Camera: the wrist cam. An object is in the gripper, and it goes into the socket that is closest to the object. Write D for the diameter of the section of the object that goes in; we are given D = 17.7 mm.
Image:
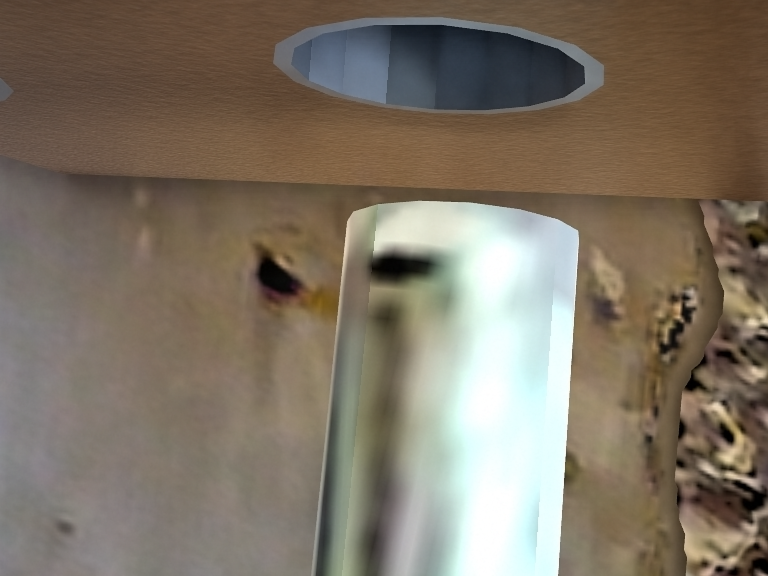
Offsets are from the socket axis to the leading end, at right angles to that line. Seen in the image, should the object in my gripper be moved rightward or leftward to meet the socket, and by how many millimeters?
Leftward, 2.7 mm
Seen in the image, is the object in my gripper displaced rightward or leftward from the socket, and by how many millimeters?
Rightward, 2.7 mm
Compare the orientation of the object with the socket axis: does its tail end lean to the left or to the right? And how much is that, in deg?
1 degree left
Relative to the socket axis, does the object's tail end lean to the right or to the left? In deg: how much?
1 degree left
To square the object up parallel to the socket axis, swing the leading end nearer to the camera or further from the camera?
Nearer
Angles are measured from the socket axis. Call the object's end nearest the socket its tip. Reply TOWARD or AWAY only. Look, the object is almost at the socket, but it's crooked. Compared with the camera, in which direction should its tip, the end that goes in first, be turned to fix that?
TOWARD
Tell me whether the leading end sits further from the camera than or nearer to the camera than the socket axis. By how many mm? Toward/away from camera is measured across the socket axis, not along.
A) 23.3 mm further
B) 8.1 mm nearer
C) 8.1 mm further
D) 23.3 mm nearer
C
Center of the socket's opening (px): [437, 74]
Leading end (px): [462, 231]
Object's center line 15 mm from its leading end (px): [446, 425]
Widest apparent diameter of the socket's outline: 293 px
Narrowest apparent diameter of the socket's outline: 83 px
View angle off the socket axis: 74 degrees
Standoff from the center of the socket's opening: 9.9 mm
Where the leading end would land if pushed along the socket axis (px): [471, 105]
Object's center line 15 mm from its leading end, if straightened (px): [448, 424]
